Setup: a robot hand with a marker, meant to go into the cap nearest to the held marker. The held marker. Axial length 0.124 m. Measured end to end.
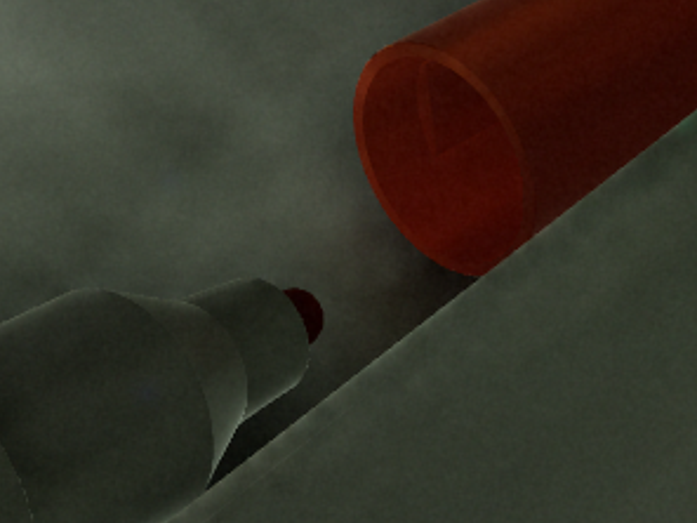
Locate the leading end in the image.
(311, 309)

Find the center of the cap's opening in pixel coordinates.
(441, 161)

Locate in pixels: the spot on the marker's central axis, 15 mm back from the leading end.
(133, 399)

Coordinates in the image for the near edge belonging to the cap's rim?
(503, 125)

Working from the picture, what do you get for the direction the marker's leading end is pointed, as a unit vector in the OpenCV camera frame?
[0.61, -0.36, 0.70]

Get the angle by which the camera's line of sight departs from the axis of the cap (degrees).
52

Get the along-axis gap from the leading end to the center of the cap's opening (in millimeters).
16.5

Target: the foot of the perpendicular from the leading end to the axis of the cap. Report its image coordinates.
(250, 266)

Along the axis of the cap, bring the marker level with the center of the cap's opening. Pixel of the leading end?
(502, 200)

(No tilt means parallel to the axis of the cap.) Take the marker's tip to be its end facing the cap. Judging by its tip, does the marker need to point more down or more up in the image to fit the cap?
up

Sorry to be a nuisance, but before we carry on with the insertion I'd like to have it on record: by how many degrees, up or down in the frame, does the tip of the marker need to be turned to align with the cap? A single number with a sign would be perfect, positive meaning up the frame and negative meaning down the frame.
+2°

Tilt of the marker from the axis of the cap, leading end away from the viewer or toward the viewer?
Away

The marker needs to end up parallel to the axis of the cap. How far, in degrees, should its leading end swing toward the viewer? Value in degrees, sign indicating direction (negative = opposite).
8

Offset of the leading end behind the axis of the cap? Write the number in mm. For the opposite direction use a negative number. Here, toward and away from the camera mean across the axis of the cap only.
-3.4

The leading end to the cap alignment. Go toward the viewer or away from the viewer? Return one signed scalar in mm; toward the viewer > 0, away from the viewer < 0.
-3.4
